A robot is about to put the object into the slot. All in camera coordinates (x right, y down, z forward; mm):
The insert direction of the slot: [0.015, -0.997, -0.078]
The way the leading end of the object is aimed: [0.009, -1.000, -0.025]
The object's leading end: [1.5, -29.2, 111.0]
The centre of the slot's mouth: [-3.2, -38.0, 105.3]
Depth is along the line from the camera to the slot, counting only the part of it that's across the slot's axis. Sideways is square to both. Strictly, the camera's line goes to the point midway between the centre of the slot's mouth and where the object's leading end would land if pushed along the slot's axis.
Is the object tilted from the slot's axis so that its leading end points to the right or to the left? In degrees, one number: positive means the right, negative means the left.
0
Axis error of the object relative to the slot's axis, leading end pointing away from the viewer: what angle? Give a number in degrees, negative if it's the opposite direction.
3
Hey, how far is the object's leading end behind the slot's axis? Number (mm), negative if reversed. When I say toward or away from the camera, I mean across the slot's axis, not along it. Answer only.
4.9
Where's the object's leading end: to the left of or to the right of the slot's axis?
Right
